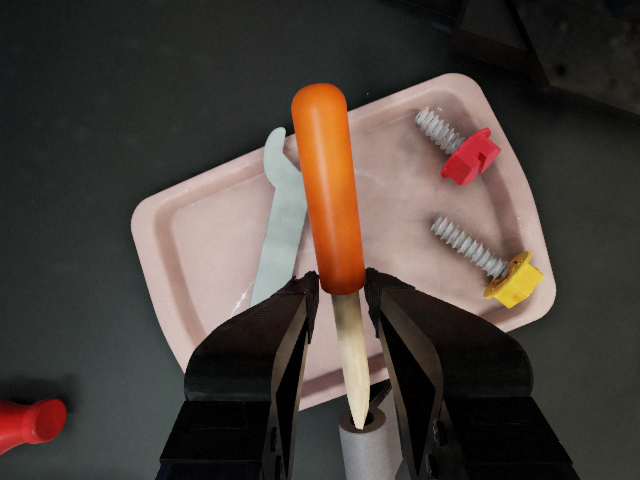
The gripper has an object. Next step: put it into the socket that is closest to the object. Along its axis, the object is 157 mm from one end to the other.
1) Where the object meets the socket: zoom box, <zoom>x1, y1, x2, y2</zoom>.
<zoom>260, 330, 410, 480</zoom>
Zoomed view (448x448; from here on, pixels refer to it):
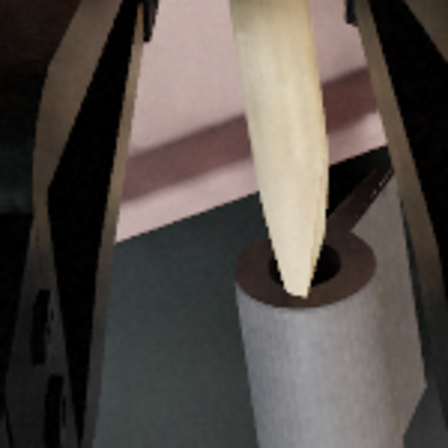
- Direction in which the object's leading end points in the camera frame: [0.15, 0.93, 0.34]
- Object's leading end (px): [306, 264]
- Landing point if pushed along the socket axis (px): [308, 283]
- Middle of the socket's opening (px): [304, 264]
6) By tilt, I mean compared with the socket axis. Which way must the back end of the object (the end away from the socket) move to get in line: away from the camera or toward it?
Away from the camera
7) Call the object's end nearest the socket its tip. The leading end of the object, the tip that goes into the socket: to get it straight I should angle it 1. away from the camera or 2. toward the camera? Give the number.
2
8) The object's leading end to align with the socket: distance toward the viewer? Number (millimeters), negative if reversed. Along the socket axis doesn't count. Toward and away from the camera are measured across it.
-6
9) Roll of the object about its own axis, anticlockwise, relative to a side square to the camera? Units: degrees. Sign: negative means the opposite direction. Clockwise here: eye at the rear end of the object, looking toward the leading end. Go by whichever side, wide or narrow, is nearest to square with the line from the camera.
-21
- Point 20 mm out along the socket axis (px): [288, 154]
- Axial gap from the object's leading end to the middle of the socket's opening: 3 mm
